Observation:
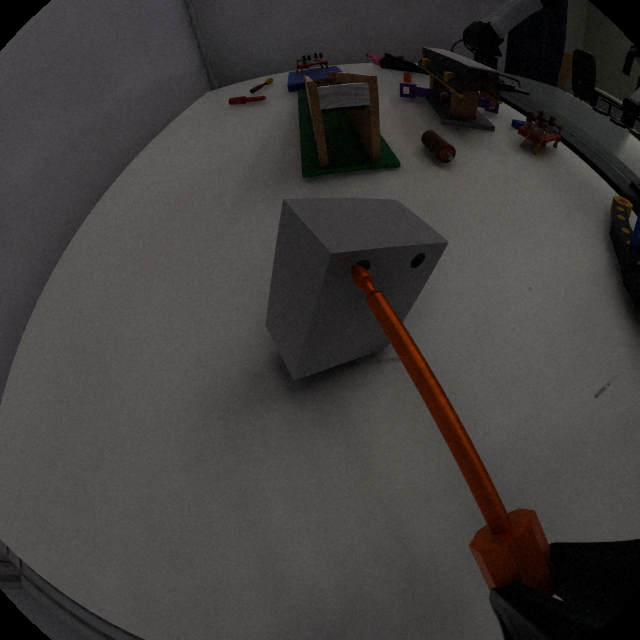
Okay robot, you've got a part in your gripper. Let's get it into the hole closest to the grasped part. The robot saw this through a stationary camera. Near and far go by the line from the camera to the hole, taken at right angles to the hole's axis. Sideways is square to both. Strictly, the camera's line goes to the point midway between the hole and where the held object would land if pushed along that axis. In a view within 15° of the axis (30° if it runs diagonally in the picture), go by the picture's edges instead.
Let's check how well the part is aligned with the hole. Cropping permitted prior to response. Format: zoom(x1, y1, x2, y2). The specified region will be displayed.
zoom(300, 230, 430, 360)
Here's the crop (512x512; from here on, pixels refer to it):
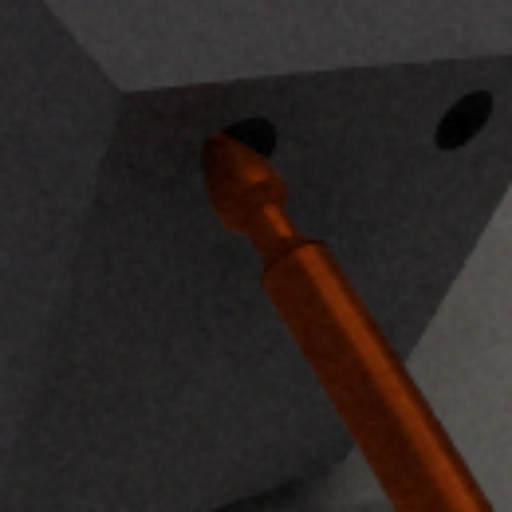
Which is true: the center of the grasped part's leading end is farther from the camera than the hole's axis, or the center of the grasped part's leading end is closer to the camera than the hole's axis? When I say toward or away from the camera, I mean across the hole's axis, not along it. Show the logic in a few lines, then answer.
Leading end at [213, 142], hole at [238, 154]
Gap along the axis ≈ 1.3 mm
Pushed straight in, it lands at [203, 130]
Its miss has a component of 40.7 px closer to the camera
Scale that way ≈ 8.18 px/mm
Offset = 40.7 / 8.18 = 5.0 mm
So: Closer
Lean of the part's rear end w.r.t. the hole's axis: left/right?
Left
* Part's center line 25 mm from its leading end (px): [401, 439]
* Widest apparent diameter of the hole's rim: 93 px
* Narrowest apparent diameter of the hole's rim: 53 px
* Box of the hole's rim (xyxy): [199, 116, 277, 189]
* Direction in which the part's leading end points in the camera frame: [-0.39, -0.79, 0.48]
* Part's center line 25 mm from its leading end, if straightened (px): [437, 408]
